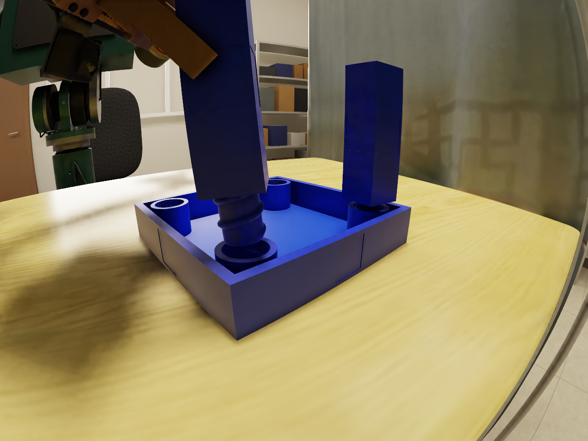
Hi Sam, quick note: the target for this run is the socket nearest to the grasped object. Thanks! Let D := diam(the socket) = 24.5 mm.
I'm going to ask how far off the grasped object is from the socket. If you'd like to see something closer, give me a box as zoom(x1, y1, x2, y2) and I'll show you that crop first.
zoom(160, 90, 380, 310)
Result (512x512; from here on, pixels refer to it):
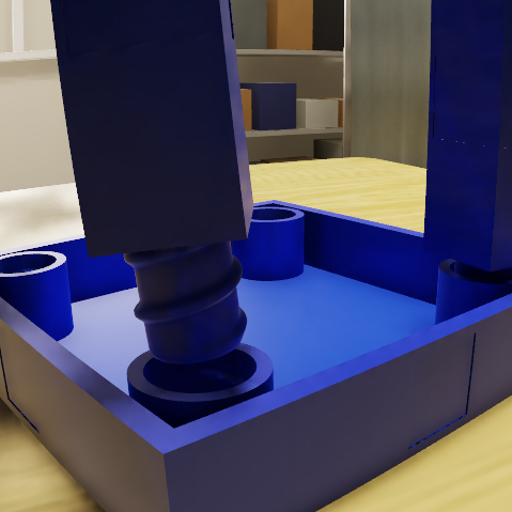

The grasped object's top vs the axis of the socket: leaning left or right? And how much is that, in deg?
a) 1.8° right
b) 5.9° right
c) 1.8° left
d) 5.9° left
d

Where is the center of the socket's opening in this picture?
(199,367)

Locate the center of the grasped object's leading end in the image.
(197,344)

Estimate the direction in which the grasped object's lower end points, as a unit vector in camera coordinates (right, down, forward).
[0.10, 0.94, 0.34]

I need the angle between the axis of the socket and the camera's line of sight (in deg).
65.3°

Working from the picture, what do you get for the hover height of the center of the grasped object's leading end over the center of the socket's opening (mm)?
5.4 mm

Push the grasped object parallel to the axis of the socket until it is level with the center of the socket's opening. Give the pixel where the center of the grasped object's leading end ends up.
(198,368)
